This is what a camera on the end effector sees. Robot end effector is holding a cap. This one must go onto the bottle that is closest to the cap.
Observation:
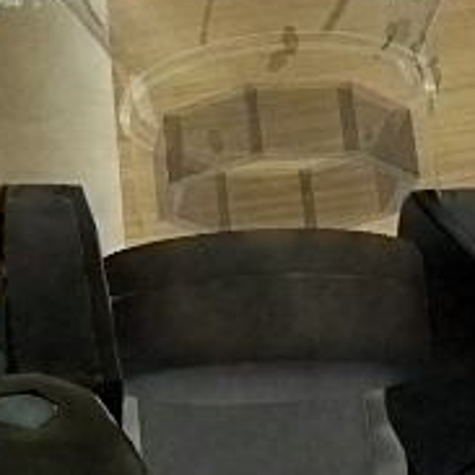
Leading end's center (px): [251, 263]
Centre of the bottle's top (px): [286, 199]
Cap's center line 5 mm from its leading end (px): [256, 325]
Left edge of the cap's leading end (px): [87, 273]
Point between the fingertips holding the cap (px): [235, 289]
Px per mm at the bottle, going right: 12.6
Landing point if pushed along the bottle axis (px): [245, 204]
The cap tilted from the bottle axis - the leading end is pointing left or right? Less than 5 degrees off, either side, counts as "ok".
ok
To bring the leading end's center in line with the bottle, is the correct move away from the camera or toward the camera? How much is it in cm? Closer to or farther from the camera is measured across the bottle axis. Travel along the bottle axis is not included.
Toward, 0.03 cm
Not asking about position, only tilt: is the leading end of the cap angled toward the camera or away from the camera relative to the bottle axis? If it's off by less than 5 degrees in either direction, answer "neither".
Toward
